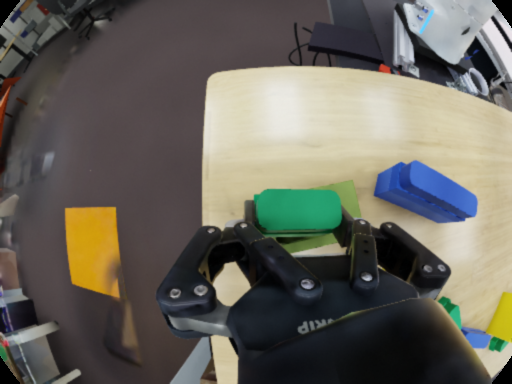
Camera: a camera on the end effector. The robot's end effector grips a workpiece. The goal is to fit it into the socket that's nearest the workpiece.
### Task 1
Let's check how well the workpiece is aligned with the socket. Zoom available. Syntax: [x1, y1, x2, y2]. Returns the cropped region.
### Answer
[200, 130, 380, 310]
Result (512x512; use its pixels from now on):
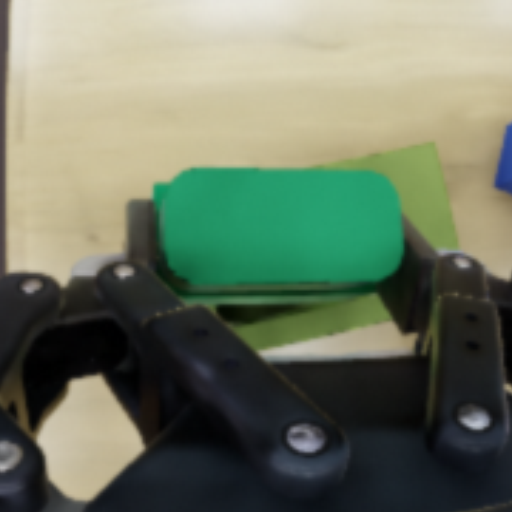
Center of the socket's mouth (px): (302, 263)
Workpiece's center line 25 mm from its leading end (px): (259, 246)
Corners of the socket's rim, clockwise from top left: (200, 234), (380, 196), (399, 289), (219, 330)
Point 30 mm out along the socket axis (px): (318, 261)
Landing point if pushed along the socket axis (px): (241, 258)
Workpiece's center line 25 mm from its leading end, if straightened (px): (249, 255)
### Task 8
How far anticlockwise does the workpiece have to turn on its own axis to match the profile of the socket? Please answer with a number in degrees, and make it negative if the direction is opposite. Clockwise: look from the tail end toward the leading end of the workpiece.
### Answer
10.6
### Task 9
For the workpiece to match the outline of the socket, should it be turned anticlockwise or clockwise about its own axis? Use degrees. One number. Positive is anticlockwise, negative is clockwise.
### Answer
10.6
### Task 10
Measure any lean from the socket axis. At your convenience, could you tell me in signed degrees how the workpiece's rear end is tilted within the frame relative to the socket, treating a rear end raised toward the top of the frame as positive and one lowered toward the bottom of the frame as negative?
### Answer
+6.0°
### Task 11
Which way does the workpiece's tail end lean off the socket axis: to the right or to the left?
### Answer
Right
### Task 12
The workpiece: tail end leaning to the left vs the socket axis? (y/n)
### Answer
No
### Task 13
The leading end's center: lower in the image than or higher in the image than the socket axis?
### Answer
Higher
